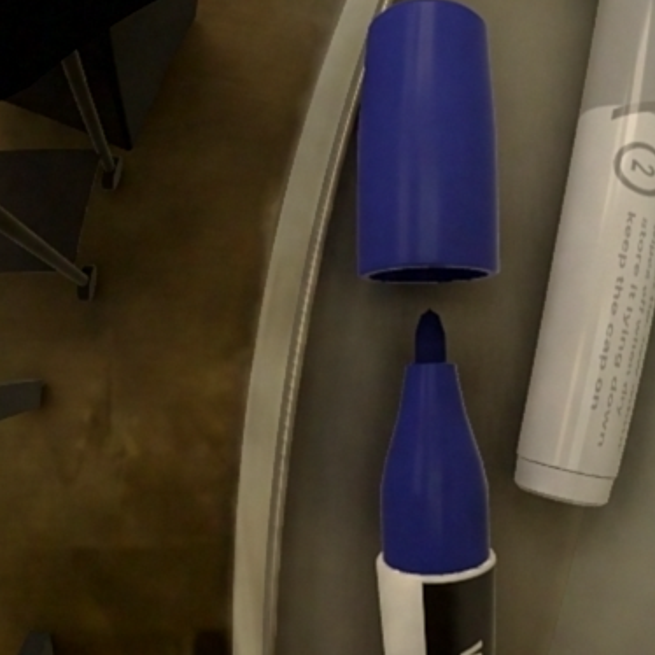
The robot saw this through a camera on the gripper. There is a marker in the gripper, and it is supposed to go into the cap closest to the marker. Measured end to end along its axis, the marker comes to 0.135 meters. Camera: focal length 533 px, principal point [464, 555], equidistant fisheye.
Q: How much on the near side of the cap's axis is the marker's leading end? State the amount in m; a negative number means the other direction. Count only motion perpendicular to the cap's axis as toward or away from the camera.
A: -0.0018
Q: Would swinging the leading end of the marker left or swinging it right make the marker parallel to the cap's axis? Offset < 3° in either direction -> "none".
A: none
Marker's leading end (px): [429, 308]
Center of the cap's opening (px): [428, 274]
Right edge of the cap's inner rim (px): [488, 274]
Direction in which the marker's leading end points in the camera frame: [-0.01, -0.93, -0.37]
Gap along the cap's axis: 0.0044 m
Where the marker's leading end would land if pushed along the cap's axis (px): [429, 276]
